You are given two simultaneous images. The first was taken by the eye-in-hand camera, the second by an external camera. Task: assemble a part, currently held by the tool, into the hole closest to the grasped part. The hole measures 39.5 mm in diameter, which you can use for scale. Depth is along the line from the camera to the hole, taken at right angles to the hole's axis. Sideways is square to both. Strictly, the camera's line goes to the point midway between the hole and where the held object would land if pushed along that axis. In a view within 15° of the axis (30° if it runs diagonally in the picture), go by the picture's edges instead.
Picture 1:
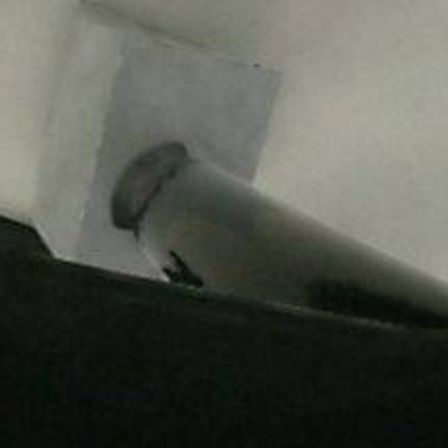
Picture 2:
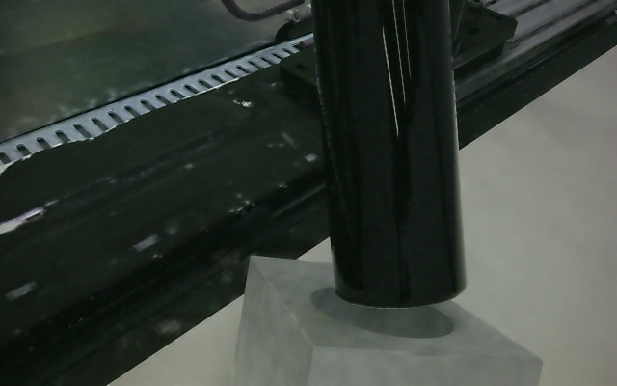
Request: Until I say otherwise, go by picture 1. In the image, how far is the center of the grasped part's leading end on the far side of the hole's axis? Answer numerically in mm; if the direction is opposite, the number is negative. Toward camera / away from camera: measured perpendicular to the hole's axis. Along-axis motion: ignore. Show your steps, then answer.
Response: Picture 1: leading end at (185, 213), hole at (168, 200)
Picture 2: leading end at (400, 292), hole at (381, 309)
Let g be the gap along the axis, d the offset away from picture 1's camera, and s the offset downward in picture 1
s ≈ -0.3 mm
In picture 1 it looks 6.6 mm out along the axis: 0.54 g + 0.84 d = 6.6
In picture 2 it looks 5.6 mm out along the axis: 0.96 g - 0.01 d - 0.28 s = 5.6
Solving: g = 5.8 mm, d = 4.1 mm
Final answer: 4.1
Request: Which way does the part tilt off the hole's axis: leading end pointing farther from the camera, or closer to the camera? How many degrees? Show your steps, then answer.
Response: Leading end at (185, 213)
50 mm back along its center line: (239, 258)
If it were straight, that would be at (272, 281)
The difference has a component of 36.7 px closer to the camera
At about 2.93 px/mm, that's 36.7 / 2.93 = 12.5 mm
Its tail end leans asin(12.5 / 50) = 14° that way, so its leading end points farther from the camera
Final answer: 14° farther
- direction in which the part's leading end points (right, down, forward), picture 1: [-0.35, -0.07, 0.93]
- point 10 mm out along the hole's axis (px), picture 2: (387, 274)
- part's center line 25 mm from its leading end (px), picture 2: (393, 200)
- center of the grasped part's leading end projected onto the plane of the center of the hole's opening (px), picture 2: (396, 312)
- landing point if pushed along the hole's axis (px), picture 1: (177, 206)
